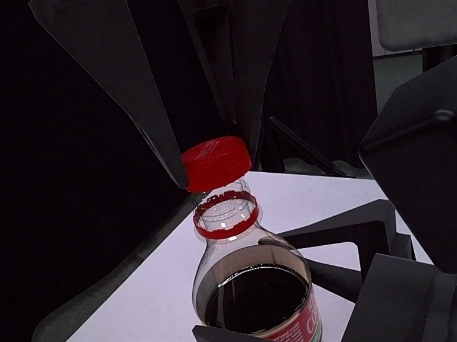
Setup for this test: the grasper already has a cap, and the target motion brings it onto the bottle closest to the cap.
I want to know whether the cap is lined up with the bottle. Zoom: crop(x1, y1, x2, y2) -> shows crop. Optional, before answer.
crop(160, 110, 290, 240)
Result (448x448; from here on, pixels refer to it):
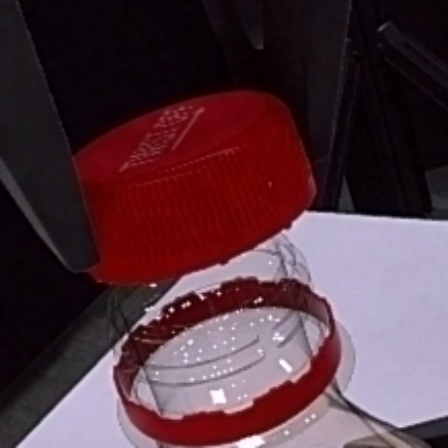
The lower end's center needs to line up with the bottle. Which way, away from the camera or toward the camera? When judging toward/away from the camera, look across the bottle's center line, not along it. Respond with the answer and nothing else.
Away
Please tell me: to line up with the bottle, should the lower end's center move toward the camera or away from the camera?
Away
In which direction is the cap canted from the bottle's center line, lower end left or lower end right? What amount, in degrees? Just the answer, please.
1° right
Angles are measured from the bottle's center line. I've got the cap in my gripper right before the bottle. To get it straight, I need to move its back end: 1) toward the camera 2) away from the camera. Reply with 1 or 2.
1
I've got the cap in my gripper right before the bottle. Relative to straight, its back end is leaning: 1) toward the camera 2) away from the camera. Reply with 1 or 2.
2
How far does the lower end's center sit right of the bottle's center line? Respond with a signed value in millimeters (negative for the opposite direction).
2
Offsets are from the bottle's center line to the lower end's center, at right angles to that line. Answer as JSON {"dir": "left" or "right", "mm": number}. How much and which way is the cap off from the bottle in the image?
{"dir": "right", "mm": 2}
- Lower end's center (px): [200, 226]
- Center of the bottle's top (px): [197, 273]
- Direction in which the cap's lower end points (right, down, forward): [0.32, 0.88, 0.34]
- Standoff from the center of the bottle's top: 7 mm
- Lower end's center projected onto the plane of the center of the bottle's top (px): [217, 273]
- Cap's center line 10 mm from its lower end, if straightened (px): [176, 156]
